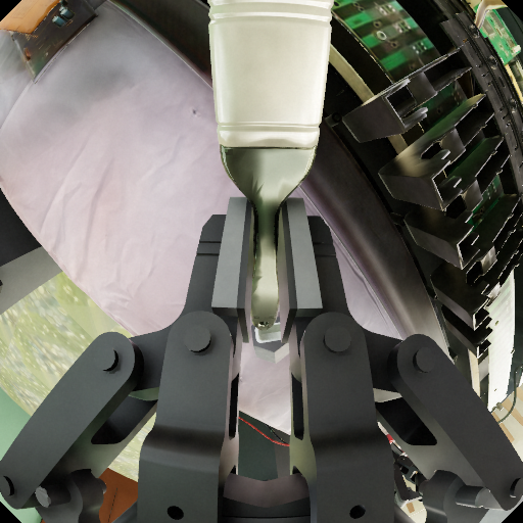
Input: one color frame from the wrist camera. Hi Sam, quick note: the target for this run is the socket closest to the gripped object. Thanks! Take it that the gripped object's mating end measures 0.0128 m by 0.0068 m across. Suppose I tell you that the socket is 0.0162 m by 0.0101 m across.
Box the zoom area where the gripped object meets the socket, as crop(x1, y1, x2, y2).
crop(230, 260, 340, 370)
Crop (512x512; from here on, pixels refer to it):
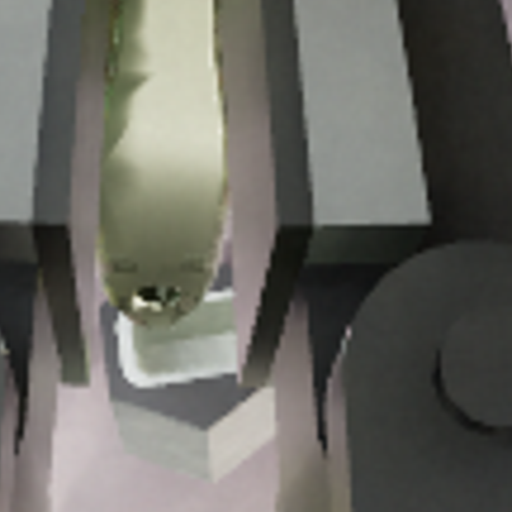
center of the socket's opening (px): [191, 336]
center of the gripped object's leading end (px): [155, 307]
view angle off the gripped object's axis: 23 degrees
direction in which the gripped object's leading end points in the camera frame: [0.00, 0.62, 0.79]
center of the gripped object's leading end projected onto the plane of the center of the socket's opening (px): [164, 359]
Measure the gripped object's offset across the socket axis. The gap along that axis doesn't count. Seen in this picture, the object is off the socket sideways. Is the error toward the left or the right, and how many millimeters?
Toward the left, 4.1 mm
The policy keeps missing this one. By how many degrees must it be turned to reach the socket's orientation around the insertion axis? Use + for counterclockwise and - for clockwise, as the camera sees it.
7°
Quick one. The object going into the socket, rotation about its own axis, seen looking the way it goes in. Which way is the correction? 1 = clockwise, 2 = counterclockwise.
2
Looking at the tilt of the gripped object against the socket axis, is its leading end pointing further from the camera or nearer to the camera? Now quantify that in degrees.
further, 4 degrees
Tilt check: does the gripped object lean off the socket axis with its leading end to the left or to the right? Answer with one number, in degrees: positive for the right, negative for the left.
-4
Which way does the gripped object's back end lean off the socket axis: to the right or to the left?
right
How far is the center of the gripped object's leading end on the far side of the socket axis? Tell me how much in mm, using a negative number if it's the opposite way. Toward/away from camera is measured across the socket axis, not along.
-2.8
